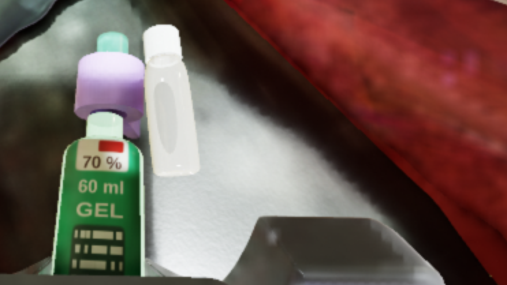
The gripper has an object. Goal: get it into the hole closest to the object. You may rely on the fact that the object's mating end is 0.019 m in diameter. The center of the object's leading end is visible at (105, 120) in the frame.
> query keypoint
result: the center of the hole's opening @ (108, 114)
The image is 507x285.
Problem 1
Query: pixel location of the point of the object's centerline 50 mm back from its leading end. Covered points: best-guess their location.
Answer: (100, 219)
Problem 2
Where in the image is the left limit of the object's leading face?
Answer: (87, 119)
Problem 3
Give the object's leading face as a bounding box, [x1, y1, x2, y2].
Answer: [87, 112, 123, 127]
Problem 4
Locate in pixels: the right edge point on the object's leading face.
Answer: (122, 120)
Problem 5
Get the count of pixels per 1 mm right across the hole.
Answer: 1.9
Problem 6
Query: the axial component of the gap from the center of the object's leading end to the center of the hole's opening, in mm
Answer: 2.0 mm
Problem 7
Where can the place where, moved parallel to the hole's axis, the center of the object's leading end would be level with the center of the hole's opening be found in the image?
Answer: (105, 116)
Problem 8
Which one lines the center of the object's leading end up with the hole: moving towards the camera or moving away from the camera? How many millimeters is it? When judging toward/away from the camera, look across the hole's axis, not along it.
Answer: Hard to tell from this view: probably between 9.0 mm towards and 1.0 mm away. A closer look or another angle would help.
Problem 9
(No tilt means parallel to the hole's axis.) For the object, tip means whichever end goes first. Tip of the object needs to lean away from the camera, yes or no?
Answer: No
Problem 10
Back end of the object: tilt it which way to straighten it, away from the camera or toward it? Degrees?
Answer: Away from the camera, 9.0°
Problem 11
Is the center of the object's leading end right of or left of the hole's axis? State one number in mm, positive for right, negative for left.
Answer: -1.8
